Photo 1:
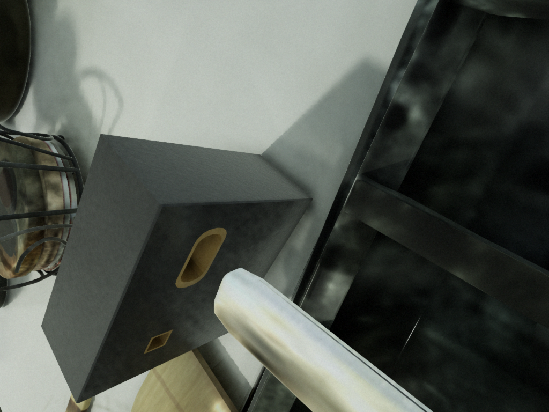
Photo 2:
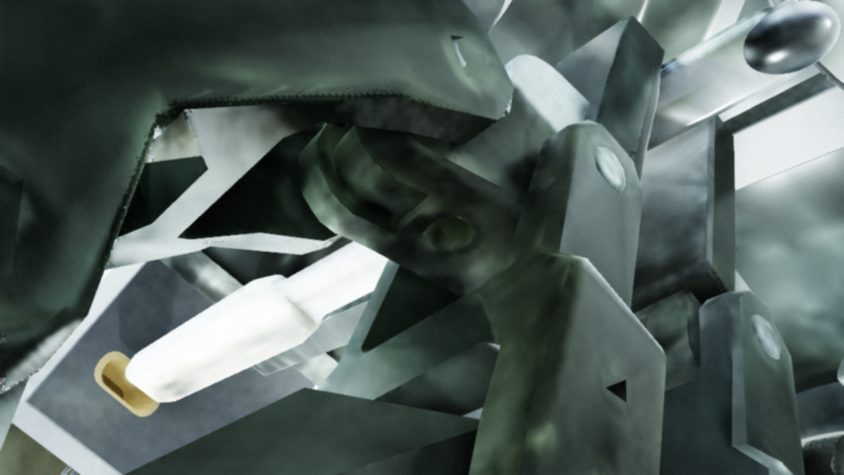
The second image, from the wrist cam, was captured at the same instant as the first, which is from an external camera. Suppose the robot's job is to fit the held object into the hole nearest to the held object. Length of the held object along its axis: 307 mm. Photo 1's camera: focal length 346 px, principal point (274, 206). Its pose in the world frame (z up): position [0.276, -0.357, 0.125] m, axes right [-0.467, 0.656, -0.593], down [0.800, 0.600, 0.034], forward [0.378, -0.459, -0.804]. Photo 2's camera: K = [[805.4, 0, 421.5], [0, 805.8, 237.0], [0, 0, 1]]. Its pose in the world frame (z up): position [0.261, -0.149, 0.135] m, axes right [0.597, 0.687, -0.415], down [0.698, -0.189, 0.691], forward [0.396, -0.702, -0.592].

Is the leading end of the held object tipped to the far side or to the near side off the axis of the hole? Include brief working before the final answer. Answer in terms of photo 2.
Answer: Leading end at (146, 382)
50 mm back along its center line: (213, 345)
If it were straight, that would be at (226, 371)
The difference has a component of 9.9 px to the near side
At about 3.21 px/mm, that's 9.9 / 3.21 = 3.1 mm
Its tail end leans asin(3.1 / 50) = 4° that way, so its leading end points to the far side
Answer: Far side

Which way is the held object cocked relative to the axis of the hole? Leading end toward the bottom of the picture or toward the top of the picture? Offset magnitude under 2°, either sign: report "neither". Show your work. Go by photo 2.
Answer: Leading end at (146, 382)
50 mm back along its center line: (213, 345)
If it were straight, that would be at (226, 371)
The difference has a component of 26.8 px toward the top of the picture
At about 3.61 px/mm, that's 26.8 / 3.61 = 7.4 mm
Its tail end leans asin(7.4 / 50) = 9° that way, so its leading end points toward the bottom of the picture
Answer: Down

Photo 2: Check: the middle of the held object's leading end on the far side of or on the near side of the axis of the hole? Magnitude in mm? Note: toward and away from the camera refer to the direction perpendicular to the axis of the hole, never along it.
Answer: 0.1 mm to the far side

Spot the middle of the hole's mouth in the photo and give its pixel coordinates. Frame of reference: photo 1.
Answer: (201, 258)

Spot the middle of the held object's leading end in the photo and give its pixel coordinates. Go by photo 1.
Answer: (224, 287)

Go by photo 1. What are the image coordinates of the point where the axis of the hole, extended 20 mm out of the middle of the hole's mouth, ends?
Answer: (238, 303)

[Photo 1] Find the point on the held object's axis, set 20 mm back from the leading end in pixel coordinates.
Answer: (273, 328)

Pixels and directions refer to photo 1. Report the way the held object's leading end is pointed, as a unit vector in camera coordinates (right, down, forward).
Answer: [-0.75, -0.47, 0.46]

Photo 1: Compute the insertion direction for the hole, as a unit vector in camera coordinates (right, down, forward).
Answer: [-0.66, -0.60, 0.46]

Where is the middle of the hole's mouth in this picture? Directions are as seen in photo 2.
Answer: (129, 384)

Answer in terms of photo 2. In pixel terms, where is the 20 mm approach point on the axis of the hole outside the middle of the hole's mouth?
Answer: (156, 380)

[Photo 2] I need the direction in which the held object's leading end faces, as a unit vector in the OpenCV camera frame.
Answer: [-0.61, 0.33, 0.72]

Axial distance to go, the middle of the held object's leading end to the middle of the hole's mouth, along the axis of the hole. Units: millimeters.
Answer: 12.9 mm

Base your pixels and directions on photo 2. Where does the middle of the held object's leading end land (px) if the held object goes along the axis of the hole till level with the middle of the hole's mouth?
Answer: (129, 384)

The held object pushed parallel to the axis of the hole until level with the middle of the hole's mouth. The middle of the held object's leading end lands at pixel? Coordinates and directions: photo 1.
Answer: (200, 259)
